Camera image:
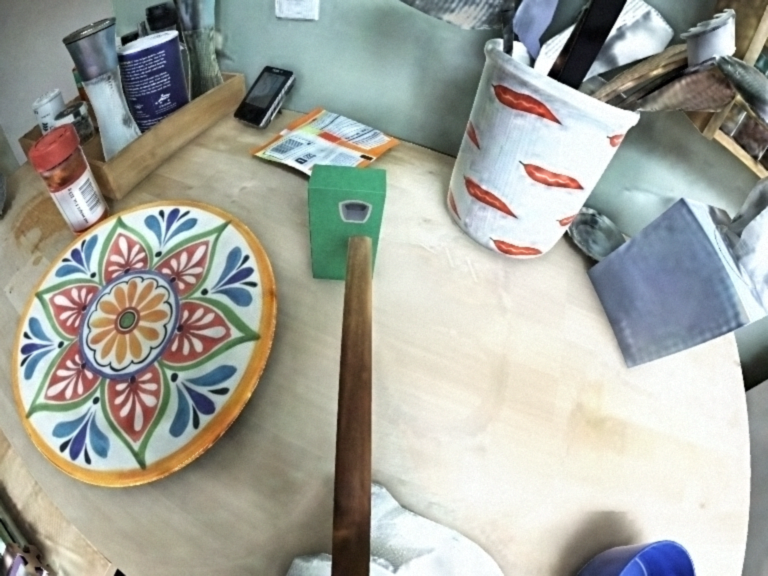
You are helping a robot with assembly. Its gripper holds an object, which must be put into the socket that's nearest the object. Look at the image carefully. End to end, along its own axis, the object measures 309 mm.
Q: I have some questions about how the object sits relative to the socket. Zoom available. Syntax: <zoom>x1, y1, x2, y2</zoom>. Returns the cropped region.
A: <zoom>290, 180, 450, 340</zoom>
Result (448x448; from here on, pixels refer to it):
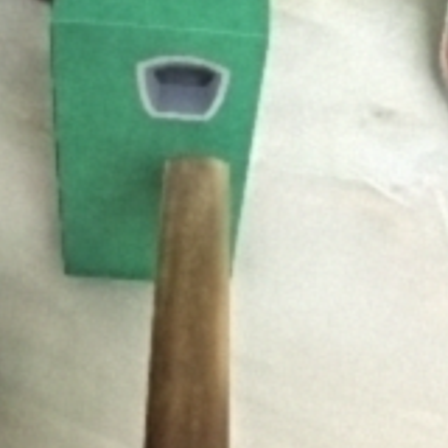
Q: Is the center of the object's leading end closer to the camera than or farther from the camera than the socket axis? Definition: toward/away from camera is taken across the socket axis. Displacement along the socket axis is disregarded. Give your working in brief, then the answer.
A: Leading end at (196, 172), socket at (181, 88)
Gap along the axis ≈ 20.0 mm
Pushed straight in, it lands at (200, 112)
Its miss has a component of 22.3 px farther from the camera
Scale that way ≈ 3.08 px/mm
Offset = 22.3 / 3.08 = 7.2 mm
Answer: farther
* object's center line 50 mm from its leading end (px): (187, 362)
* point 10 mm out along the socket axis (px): (179, 117)
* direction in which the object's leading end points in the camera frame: [-0.01, -0.82, 0.57]
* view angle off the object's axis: 47 degrees
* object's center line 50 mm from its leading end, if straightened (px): (184, 361)
